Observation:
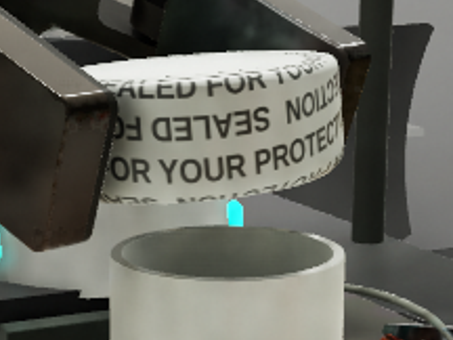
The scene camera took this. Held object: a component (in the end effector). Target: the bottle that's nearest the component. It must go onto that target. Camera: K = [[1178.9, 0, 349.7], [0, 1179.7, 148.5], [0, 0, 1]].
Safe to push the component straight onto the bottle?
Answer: No. Tilt the component's tail end 5° right, pivoting on its lower end. Shift the component 4 mm right and 1 mm closer to the camera. Then guide it straight on.
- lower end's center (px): [200, 176]
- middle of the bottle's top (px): [228, 249]
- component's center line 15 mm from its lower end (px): [191, 66]
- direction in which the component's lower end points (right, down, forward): [0.06, 0.98, 0.16]
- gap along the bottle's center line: 10 mm
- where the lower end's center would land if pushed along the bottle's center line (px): [200, 248]
